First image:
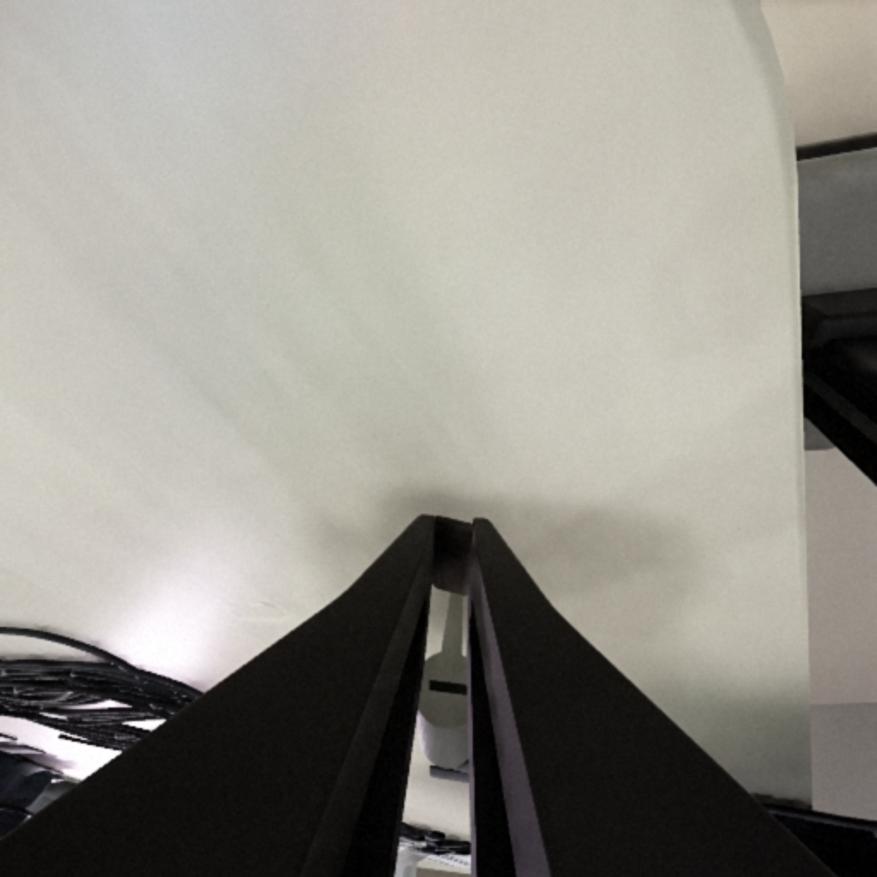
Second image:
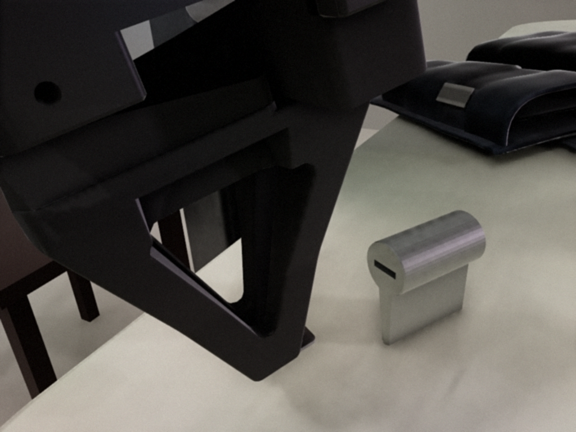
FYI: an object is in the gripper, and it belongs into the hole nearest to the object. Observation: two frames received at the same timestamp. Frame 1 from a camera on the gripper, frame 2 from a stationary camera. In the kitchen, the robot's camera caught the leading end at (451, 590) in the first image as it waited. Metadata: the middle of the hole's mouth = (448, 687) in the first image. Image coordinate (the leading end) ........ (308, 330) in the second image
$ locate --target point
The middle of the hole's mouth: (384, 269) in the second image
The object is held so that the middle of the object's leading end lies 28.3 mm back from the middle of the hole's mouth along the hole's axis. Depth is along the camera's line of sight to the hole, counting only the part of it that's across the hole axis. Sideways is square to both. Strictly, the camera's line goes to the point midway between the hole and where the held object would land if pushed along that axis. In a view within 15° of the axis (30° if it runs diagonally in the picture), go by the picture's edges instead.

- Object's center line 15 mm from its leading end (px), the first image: (452, 540)
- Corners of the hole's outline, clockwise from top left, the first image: (429, 679), (468, 684), (468, 695), (427, 690)
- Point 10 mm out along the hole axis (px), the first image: (448, 670)
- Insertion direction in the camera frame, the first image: [0.01, 0.78, 0.62]
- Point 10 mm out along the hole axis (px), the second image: (358, 280)
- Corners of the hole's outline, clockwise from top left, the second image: (374, 259), (395, 273), (395, 279), (374, 265)
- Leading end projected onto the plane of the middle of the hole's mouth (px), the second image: (385, 295)
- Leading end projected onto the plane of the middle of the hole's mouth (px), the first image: (449, 648)
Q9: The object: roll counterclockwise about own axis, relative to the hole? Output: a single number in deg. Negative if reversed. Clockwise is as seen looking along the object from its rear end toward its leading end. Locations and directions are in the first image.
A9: -13
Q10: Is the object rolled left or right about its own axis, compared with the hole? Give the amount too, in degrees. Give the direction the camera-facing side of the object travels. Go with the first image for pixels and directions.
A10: 13° left
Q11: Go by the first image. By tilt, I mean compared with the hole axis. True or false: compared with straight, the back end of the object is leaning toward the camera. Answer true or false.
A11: false
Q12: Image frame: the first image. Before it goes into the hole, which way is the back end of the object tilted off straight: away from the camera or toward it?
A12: The back end is tilted 7° away from the camera.
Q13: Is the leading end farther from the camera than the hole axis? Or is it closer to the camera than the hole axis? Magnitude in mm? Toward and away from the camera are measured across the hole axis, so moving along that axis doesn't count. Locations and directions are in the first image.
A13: 9.3 mm farther
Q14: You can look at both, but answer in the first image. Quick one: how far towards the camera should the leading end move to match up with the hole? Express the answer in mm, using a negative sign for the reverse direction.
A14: 9.3
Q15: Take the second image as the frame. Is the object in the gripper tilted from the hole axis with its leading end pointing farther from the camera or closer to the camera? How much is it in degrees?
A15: 5° closer
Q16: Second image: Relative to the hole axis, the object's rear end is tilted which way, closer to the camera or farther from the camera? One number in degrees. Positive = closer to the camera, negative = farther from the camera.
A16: -5
